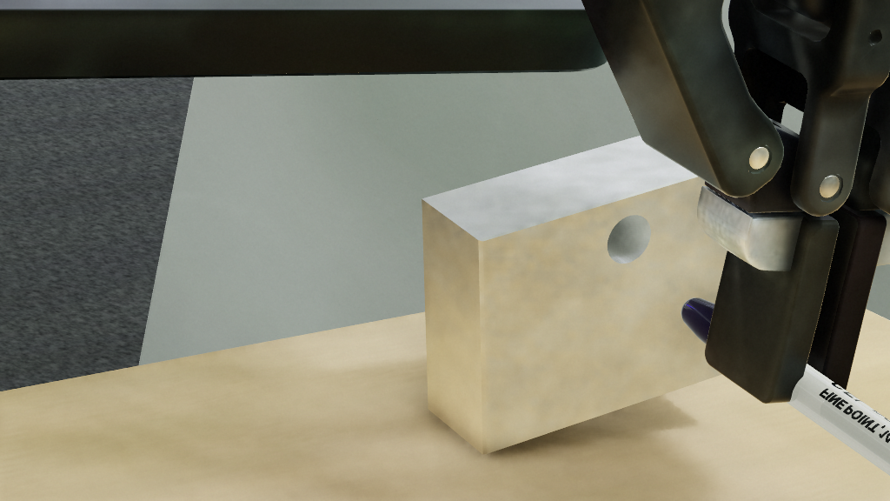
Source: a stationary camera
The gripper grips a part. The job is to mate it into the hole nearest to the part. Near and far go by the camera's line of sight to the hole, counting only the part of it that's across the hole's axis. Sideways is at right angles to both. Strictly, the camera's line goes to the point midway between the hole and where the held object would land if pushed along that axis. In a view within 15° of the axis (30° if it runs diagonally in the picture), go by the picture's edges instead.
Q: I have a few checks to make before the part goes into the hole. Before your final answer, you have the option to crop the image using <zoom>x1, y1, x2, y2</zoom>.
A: <zoom>580, 170, 750, 340</zoom>
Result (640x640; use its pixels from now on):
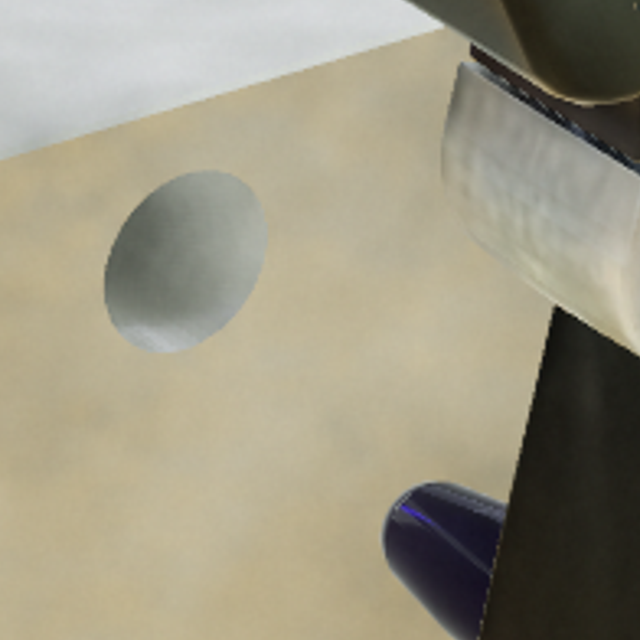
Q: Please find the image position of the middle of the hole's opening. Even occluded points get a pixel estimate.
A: (185, 261)
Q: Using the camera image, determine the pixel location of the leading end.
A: (413, 520)
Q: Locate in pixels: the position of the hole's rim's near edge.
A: (125, 220)
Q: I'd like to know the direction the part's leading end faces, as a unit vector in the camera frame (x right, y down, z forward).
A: [-0.51, -0.39, 0.77]
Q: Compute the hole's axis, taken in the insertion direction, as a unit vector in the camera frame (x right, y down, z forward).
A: [-0.52, -0.39, 0.77]
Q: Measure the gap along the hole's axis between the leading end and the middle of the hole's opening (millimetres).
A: 23.6 mm
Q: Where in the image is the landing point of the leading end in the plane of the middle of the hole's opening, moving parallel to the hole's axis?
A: (161, 345)
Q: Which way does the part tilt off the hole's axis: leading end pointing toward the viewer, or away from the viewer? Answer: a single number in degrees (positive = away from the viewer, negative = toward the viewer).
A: 1
